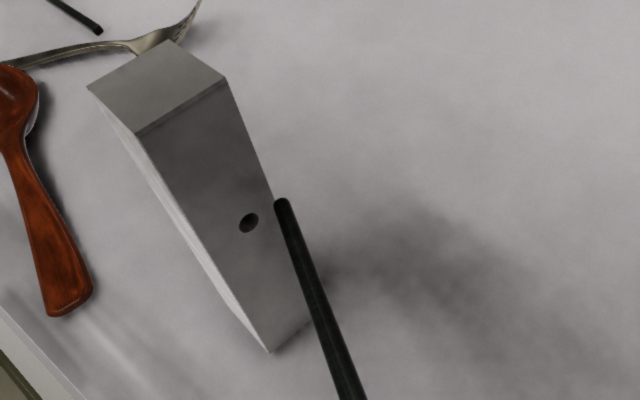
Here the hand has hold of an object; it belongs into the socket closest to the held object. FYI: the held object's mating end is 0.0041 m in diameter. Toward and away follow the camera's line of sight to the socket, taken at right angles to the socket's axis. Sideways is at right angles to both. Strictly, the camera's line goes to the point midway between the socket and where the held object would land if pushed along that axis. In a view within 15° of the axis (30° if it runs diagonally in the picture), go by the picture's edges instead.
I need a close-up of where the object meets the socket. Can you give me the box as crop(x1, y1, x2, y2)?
crop(200, 150, 380, 330)
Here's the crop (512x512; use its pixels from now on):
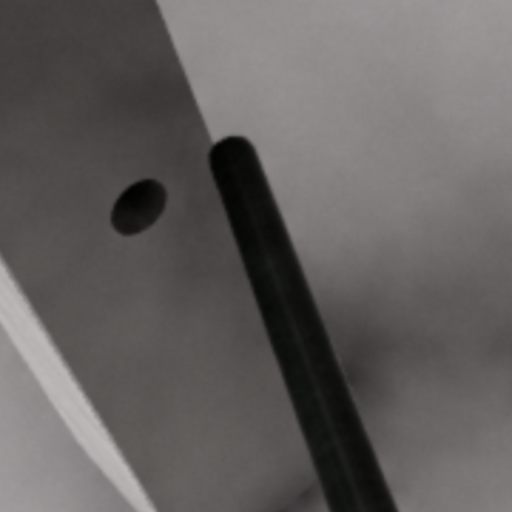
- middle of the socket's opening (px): [139, 207]
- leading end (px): [228, 147]
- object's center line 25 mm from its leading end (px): [319, 392]
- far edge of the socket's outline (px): [155, 221]
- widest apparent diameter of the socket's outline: 66 px
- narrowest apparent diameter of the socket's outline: 43 px
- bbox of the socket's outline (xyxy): [111, 179, 166, 235]
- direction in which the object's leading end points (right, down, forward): [-0.30, -0.67, 0.68]
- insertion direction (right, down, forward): [-0.63, -0.49, 0.61]
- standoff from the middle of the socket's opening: 4.1 mm
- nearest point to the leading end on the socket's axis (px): [167, 233]
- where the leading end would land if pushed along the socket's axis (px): [199, 122]
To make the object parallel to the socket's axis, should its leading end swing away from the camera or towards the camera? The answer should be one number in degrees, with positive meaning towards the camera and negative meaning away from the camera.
6.5
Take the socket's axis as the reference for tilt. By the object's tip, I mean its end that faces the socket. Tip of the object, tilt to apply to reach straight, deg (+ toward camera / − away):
6.5°
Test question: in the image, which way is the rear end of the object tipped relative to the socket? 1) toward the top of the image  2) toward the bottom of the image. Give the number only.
2
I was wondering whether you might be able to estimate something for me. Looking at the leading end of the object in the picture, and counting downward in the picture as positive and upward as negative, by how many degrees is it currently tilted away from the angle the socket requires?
-21.1°
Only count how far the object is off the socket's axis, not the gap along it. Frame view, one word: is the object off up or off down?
up
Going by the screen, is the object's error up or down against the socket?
The error is up on the screen.
